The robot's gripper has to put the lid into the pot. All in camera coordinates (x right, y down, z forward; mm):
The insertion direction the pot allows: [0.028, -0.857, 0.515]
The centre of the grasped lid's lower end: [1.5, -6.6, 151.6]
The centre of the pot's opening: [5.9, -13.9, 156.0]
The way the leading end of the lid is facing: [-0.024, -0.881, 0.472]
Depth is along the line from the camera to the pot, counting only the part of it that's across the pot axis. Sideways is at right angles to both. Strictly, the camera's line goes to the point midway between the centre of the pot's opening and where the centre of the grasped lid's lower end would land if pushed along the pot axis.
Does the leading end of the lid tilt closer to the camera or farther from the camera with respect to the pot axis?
Closer
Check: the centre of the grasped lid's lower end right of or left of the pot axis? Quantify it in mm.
Left, 4.1 mm
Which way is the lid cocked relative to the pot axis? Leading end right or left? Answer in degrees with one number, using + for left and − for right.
3
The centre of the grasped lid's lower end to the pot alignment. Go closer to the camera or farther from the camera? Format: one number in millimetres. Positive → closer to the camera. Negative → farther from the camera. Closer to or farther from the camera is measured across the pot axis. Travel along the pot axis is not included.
-0.1
